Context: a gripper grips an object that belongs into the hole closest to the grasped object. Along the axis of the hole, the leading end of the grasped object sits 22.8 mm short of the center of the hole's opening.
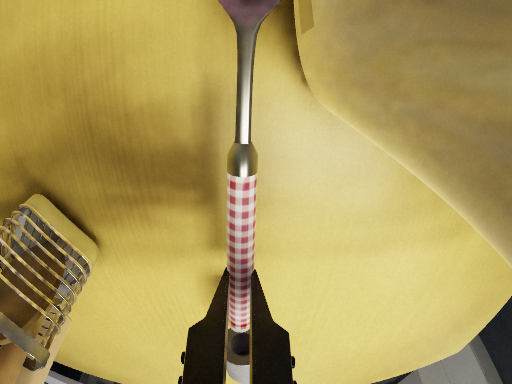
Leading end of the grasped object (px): (240, 323)
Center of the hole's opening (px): (243, 344)
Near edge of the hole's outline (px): (245, 355)
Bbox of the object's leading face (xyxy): [228, 314, 252, 333]
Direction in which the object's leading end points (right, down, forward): [-0.05, 0.87, 0.49]
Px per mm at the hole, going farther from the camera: 1.3
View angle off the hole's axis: 26°
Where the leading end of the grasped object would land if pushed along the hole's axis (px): (242, 340)

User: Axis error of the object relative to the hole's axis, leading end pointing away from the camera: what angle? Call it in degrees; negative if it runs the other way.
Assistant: 1

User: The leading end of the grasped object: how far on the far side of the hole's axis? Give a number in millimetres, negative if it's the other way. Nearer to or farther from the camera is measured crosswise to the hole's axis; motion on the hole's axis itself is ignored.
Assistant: 3.0

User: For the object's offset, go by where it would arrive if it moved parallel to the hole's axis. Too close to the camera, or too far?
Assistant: Too far.
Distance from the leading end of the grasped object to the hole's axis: 3.0 mm
